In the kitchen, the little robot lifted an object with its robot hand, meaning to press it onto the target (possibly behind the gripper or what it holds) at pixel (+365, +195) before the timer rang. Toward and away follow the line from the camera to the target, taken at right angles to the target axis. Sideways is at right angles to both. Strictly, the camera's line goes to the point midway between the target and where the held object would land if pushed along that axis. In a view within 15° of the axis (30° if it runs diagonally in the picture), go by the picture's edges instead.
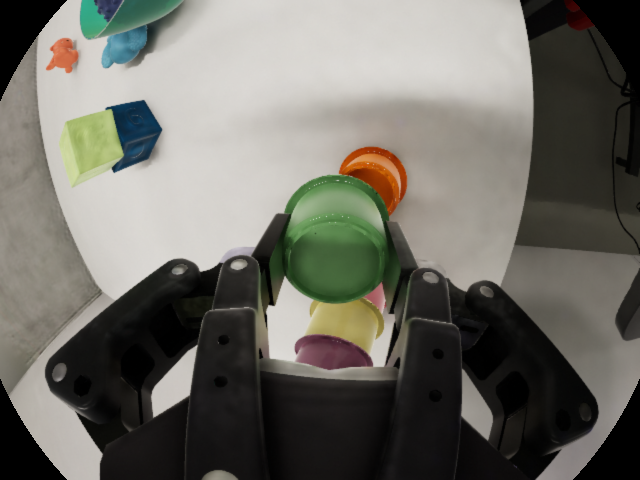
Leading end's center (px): (336, 225)
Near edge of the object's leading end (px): (359, 178)
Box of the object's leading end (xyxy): [284, 173, 388, 268]
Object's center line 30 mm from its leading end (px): (334, 258)
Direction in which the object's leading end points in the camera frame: [0.08, -0.50, 0.86]
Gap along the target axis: 31.2 mm
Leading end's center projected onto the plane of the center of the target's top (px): (349, 203)
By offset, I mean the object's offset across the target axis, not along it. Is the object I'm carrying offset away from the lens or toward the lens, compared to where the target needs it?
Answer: It's offset away from the lens.
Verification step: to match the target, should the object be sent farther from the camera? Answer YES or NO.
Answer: NO
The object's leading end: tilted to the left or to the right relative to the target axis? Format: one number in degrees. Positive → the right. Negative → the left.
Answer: -12.8
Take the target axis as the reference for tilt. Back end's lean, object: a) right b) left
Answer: a
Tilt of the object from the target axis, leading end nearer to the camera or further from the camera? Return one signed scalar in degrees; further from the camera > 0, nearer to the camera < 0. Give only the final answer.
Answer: +6.7
